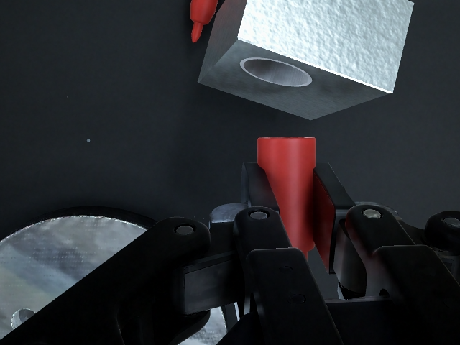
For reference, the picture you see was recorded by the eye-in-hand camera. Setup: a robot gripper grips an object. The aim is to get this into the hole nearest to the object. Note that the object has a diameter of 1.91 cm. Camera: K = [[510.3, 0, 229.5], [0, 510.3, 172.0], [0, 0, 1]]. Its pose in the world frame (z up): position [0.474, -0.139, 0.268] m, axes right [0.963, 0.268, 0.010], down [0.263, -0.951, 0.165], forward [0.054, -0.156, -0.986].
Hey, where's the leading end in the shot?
(286, 137)

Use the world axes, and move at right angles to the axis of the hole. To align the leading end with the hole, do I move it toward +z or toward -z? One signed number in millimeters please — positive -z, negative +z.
7

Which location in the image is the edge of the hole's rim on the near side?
(277, 61)

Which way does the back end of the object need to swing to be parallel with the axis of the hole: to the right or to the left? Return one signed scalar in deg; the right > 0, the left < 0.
-14.8

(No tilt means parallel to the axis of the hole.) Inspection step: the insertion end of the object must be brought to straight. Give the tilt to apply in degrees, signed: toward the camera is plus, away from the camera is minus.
-12.1°

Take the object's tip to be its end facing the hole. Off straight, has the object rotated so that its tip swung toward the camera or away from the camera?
Toward the camera

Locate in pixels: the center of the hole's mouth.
(275, 72)

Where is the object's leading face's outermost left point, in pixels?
(257, 137)

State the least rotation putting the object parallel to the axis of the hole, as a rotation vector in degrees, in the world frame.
[-10, -4, -16]

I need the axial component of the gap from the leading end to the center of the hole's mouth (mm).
22 mm

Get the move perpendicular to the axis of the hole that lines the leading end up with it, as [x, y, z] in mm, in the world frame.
[-8.1, -1.9, -7.3]

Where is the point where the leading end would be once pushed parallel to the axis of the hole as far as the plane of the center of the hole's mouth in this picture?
(302, 73)

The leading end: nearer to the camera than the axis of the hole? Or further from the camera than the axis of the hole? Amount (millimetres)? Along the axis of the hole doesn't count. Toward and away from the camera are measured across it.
Nearer, 7 mm

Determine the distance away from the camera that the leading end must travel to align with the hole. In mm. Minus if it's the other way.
7

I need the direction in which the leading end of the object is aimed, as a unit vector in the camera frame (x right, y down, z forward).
[-0.01, -1.00, -0.09]
